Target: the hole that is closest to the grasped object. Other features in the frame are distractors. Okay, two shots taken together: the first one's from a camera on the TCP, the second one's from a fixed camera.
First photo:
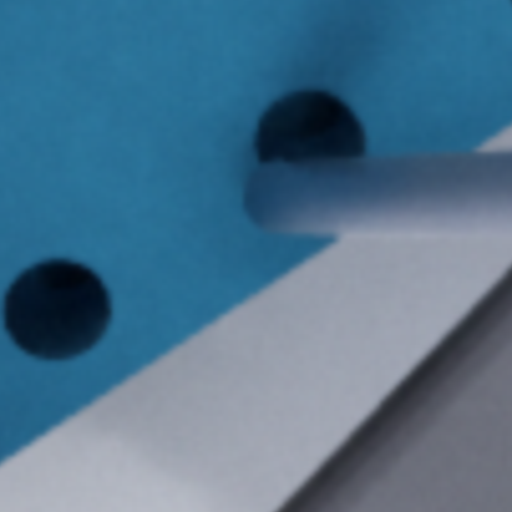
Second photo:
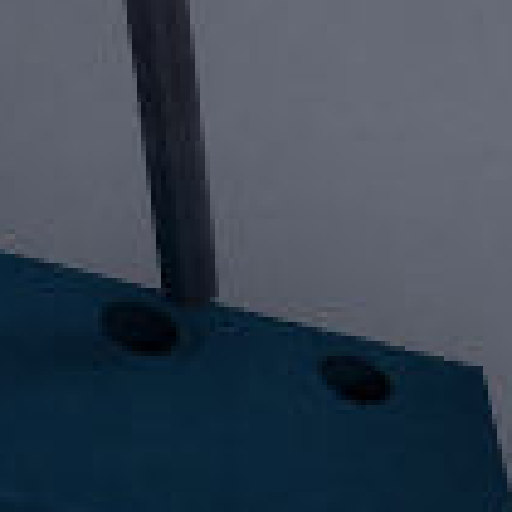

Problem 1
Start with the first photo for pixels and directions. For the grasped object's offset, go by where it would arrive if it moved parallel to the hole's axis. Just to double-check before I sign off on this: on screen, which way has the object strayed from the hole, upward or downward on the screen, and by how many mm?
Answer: Downward, 3.1 mm
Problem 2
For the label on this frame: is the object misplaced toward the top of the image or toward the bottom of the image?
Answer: Bottom
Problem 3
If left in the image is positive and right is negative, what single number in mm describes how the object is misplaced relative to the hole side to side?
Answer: +3.1 mm
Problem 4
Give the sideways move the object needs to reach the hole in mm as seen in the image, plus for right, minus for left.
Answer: +3.1 mm
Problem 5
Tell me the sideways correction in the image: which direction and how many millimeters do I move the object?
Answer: Right, 3.1 mm
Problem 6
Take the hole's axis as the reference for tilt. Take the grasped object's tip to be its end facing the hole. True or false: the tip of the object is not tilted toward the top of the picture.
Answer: True
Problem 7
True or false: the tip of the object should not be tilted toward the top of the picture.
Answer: False
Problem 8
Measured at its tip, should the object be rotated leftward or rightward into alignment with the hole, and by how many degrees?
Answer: Rightward, 14.9°
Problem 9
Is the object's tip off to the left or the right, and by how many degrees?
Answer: The left, 14.9°
